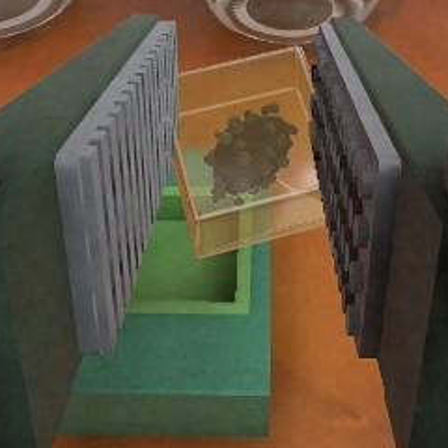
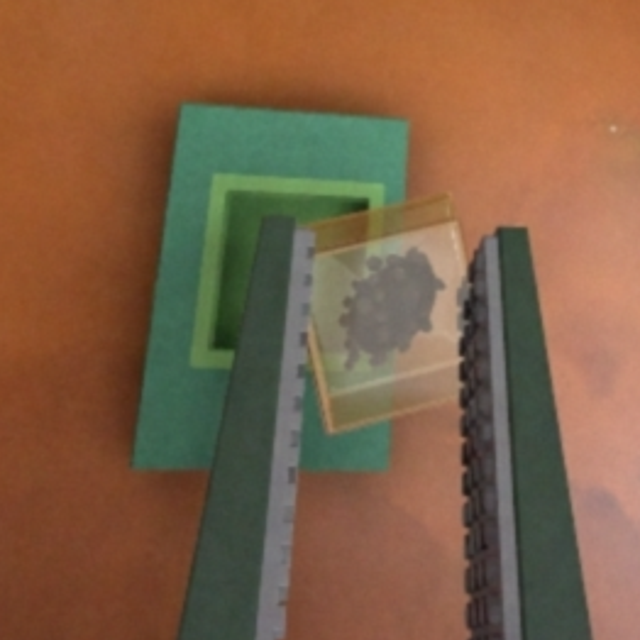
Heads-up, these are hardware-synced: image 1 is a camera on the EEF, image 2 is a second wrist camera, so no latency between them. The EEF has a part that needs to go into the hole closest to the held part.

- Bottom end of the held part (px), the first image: [250, 168]
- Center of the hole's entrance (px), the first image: [173, 244]
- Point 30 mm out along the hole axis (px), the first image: [160, 146]
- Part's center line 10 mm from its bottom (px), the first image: [250, 143]
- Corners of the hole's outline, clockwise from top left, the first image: [120, 194], [240, 196], [235, 301], [96, 299]
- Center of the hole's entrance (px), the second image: [291, 271]
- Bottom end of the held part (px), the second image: [388, 293]
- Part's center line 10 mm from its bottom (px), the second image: [391, 314]
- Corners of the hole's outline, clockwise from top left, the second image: [226, 189], [370, 197], [358, 355], [206, 350]
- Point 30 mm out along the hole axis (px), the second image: [286, 263]
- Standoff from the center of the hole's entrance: 28 mm
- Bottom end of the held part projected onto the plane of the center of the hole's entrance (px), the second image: [377, 296]
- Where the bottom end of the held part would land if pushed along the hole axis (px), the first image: [250, 259]

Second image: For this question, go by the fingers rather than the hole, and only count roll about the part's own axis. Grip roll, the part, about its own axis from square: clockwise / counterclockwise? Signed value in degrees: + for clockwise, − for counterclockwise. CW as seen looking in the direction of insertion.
-16.4

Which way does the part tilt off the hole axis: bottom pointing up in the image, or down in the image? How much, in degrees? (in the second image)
20.1 deg up

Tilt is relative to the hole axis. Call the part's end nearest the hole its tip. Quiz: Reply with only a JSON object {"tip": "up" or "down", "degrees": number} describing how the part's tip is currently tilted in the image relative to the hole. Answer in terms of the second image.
{"tip": "up", "degrees": 20.1}

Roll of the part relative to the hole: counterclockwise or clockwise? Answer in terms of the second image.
Counterclockwise

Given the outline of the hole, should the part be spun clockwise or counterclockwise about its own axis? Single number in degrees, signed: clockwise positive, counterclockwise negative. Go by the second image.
16.8

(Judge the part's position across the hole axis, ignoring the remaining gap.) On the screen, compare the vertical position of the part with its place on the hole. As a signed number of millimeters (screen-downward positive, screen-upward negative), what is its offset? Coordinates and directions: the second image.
+5 mm

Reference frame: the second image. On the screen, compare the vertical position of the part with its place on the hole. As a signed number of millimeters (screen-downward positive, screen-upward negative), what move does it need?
-5 mm

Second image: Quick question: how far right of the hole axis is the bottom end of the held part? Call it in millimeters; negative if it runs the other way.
18

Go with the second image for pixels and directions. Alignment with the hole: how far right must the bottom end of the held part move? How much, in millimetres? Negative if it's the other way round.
-18
